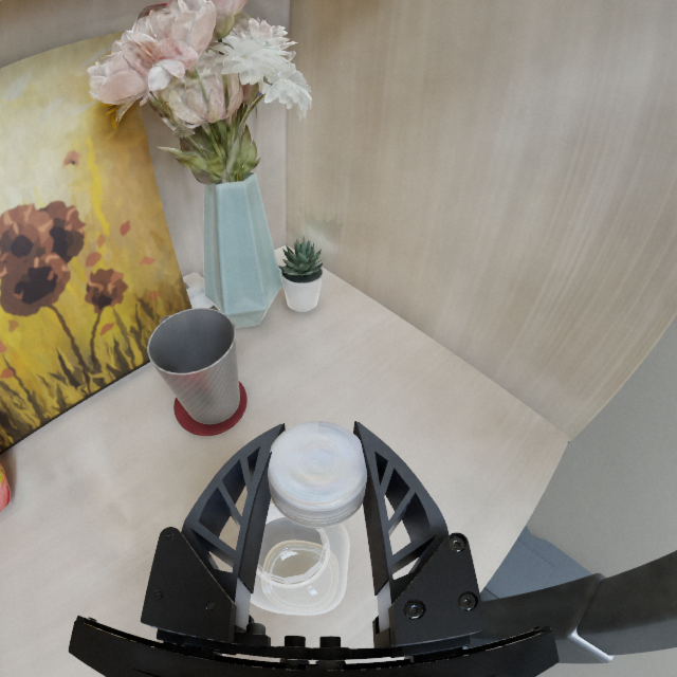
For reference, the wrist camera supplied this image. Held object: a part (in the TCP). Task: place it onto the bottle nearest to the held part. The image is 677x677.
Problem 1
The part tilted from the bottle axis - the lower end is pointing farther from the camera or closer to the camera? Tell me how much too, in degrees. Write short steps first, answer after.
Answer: Lower end at (317, 483)
20 mm back along its center line: (317, 460)
If it were straight, that would be at (318, 465)
The difference has a component of 4.4 px farther from the camera
At about 2.42 px/mm, that's 4.4 / 2.42 = 1.8 mm
Its top leans asin(1.8 / 20) = 5° that way, so its lower end points closer to the camera
Answer: Closer, 5°
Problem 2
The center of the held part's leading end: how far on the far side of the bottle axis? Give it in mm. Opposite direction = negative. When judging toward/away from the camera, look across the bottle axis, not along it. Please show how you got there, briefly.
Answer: Lower end at (317, 483), bottle at (285, 541)
Gap along the axis ≈ 10.7 mm
Pushed straight on, it lands at (317, 492)
Its miss has a component of 45.9 px farther from the camera
Scale that way ≈ 2.15 px/mm
Offset = 45.9 / 2.15 = 21.3 mm
Answer: +21.3
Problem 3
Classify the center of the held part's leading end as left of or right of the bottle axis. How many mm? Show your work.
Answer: Lower end at (317, 483), bottle at (285, 541)
Gap along the axis ≈ 10.7 mm
Pushed straight on, it lands at (317, 492)
Its miss has a component of 38.4 px right
Scale that way ≈ 2.31 px/mm
Offset = 38.4 / 2.31 = 16.6 mm
Answer: Right, 16.6 mm
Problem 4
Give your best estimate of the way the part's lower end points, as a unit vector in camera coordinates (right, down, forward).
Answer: [-0.05, 0.77, 0.64]
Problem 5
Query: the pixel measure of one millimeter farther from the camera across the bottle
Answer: 2.2
